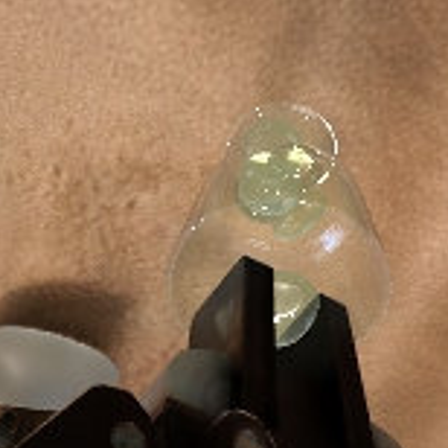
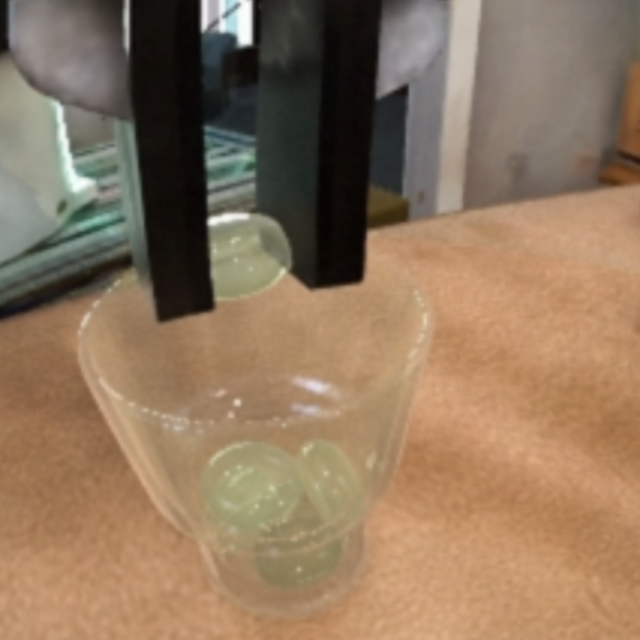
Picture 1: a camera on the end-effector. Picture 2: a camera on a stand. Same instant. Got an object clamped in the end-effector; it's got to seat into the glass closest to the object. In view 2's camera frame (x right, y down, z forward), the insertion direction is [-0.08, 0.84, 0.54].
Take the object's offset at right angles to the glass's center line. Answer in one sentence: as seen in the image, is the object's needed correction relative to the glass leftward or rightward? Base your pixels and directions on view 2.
Its needed correction is rightward.
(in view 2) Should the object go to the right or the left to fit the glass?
It should go to the right.
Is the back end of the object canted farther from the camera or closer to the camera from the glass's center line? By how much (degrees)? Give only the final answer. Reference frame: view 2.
4 degrees farther
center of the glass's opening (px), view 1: (278, 291)
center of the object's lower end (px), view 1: (276, 297)
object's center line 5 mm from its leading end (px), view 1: (276, 314)
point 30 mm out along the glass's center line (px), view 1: (275, 416)
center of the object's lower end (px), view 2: (235, 278)
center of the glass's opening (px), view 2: (253, 306)
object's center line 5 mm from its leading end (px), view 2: (230, 244)
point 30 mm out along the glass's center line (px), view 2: (241, 91)
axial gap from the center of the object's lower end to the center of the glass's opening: 4 mm
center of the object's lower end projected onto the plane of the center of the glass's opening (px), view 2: (237, 303)
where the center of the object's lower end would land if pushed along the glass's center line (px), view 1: (276, 283)
